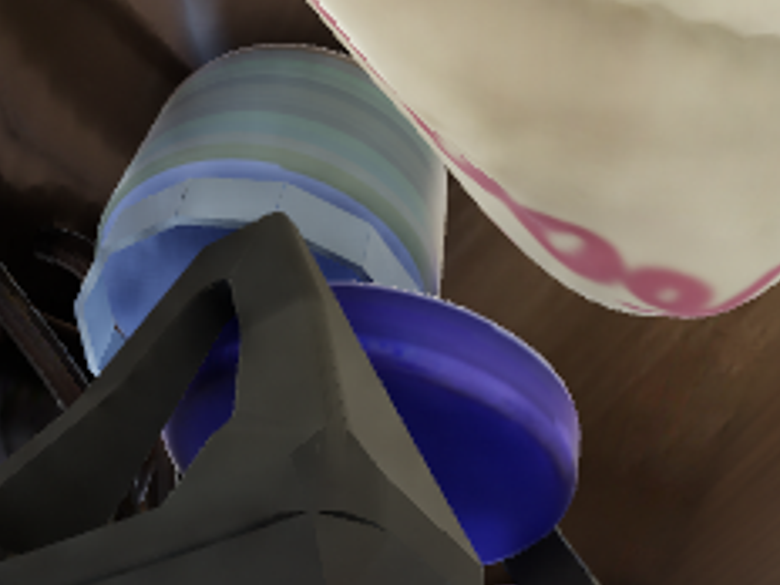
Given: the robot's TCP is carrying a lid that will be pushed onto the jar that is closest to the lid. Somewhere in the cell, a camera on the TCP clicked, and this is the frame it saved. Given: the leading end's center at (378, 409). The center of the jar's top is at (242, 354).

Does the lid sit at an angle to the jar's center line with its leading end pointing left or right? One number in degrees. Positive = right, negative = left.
1

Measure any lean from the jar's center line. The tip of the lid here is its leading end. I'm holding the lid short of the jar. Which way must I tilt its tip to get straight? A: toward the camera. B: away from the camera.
B

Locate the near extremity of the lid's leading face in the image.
(418, 282)

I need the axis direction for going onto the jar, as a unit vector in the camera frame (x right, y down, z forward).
[0.09, -0.46, 0.88]

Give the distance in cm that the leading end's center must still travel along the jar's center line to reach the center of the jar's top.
0.67 cm

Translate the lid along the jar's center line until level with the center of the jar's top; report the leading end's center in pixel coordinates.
(383, 377)

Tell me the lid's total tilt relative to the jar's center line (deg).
7
